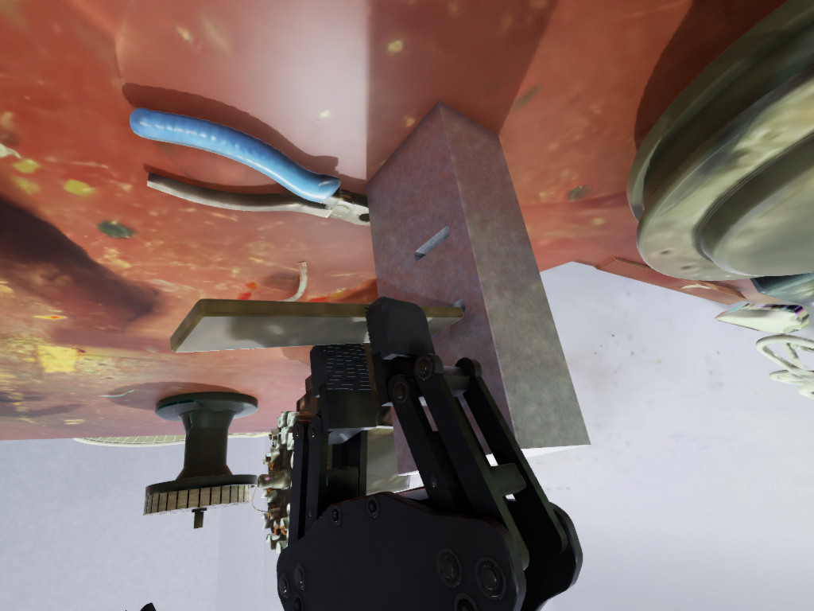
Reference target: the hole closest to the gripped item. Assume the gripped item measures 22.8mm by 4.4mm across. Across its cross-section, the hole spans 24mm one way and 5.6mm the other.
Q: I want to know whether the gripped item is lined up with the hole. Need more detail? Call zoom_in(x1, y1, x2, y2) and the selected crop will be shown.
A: zoom_in(260, 120, 590, 450)
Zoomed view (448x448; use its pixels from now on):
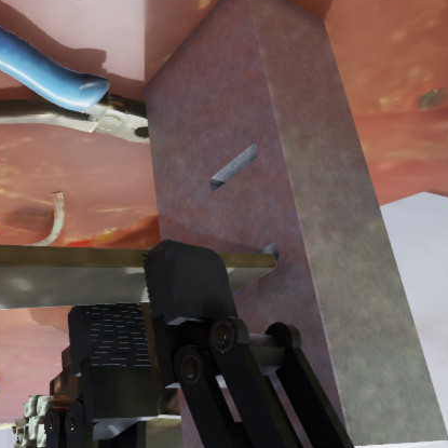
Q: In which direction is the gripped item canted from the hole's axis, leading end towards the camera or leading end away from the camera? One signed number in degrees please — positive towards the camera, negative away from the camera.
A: -10
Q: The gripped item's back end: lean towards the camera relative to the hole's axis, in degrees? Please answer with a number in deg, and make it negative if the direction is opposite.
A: 10
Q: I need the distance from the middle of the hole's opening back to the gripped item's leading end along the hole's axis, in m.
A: 0.0032
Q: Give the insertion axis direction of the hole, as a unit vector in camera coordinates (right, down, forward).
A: [0.79, 0.16, 0.59]
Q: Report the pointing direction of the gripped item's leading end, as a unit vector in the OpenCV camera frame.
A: [0.70, 0.02, 0.71]
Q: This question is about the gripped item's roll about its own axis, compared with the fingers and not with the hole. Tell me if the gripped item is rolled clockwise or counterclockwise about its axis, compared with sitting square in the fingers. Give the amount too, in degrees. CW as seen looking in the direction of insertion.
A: 1 degree counterclockwise
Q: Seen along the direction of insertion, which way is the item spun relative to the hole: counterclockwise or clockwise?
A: It's spun counterclockwise.
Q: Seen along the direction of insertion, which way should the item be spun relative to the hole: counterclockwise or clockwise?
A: It should be spun clockwise.
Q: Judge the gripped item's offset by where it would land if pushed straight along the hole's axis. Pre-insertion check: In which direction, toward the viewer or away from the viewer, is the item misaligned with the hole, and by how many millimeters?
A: Toward the viewer, 3.8 mm
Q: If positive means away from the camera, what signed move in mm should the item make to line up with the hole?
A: +3.8 mm
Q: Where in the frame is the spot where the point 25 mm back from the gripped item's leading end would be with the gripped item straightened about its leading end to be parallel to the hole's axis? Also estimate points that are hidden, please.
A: x=179, y=264
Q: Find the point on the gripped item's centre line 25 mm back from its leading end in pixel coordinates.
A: x=187, y=277
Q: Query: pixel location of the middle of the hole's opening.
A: x=250, y=265
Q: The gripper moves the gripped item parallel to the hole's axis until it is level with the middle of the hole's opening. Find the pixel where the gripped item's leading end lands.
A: x=256, y=277
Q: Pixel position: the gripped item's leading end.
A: x=248, y=276
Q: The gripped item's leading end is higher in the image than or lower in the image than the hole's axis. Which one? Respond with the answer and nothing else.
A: Lower
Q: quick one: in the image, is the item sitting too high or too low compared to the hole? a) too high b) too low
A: b
